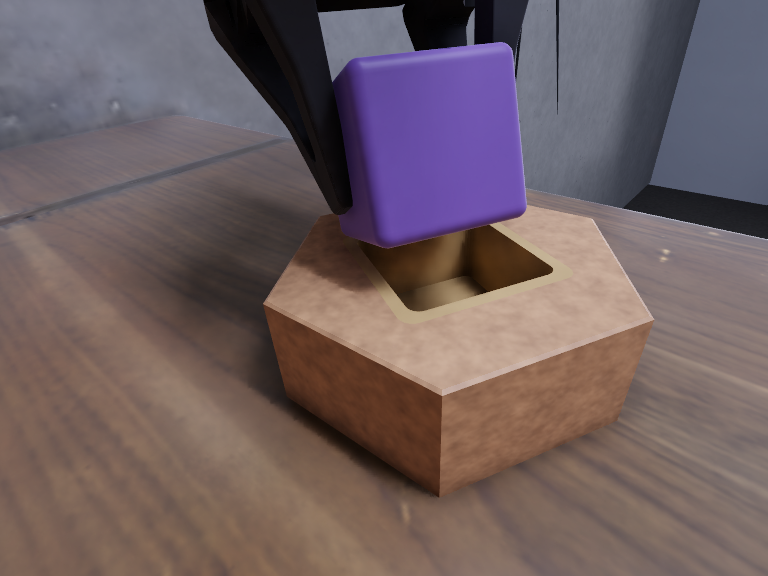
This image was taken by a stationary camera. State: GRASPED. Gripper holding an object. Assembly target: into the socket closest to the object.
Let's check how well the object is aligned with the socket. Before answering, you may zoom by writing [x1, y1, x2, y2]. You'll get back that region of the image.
[130, 0, 530, 400]
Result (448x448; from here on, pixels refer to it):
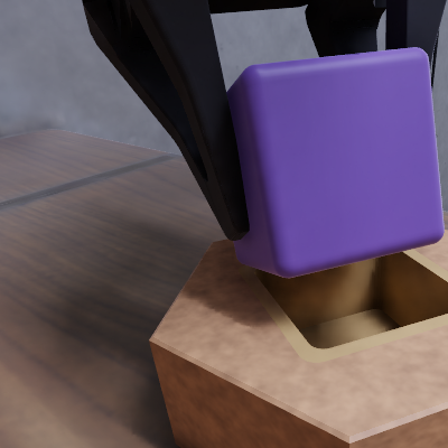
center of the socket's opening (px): (355, 285)
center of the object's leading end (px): (332, 255)
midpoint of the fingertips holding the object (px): (322, 221)
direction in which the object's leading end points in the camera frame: [0.18, 0.95, 0.26]
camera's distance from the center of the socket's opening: 12.8 cm
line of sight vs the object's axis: 82.1°
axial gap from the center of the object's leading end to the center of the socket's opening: 8.1 mm
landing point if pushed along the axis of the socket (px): (332, 283)
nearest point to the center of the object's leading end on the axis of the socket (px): (356, 257)
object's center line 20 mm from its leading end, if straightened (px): (331, 177)
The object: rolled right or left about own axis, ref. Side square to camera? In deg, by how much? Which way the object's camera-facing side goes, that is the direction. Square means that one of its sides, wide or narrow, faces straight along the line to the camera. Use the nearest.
23.1° right
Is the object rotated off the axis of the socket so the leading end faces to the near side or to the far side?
near side
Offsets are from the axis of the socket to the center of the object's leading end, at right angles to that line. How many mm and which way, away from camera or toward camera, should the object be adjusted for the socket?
1.0 mm toward the camera.
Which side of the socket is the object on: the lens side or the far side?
the far side
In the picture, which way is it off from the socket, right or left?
left
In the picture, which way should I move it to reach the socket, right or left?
right
